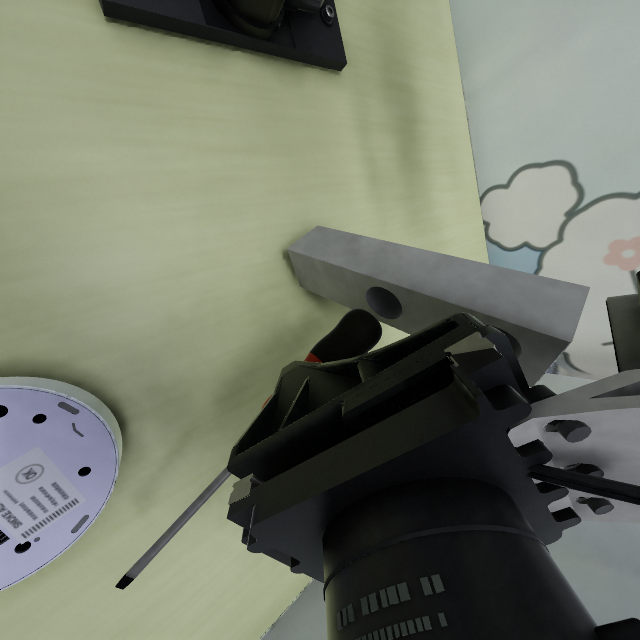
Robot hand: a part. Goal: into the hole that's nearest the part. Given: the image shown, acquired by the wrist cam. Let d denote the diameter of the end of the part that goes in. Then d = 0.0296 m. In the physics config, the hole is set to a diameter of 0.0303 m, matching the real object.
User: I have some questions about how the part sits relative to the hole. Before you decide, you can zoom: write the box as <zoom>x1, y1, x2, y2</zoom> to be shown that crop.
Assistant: <zoom>330, 260, 430, 360</zoom>
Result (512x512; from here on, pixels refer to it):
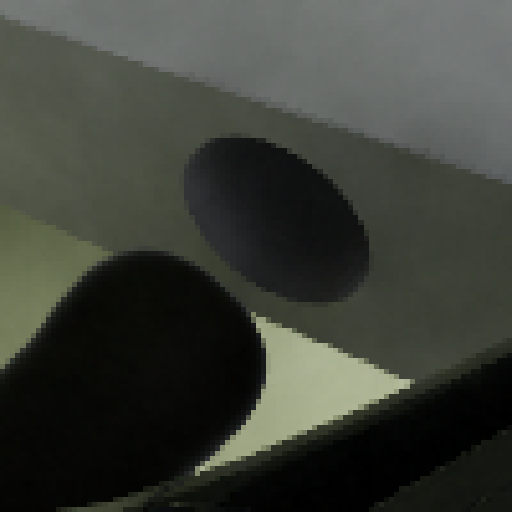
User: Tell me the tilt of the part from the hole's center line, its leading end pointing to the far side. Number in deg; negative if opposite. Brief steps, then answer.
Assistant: If it were straight, the part would be seen about 57° from end-on
It's seen about 69° from end-on
Its tail end leans 69 - 57 = 12° to the far side, so its leading end points to the near side
Final answer: -12
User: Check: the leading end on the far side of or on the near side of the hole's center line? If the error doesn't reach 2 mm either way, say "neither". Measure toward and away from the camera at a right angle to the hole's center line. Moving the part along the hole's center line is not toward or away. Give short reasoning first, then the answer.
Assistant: Leading end at (210, 297), hole at (272, 223)
Gap along the axis ≈ 16.3 mm
Pushed straight in, it lands at (273, 224)
Its miss has a component of 0.6 px to the far side
Scale that way ≈ 4.28 px/mm
Offset = 0.6 / 4.28 = 0.1 mm
Final answer: neither
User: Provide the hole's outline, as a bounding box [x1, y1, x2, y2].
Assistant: [182, 136, 369, 304]
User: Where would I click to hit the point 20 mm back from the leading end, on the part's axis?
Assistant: (114, 399)
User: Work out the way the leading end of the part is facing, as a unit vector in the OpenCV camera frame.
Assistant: [0.69, -0.69, 0.23]
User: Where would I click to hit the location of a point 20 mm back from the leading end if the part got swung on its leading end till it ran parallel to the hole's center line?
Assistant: (125, 394)
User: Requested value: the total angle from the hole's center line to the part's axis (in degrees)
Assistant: 11°
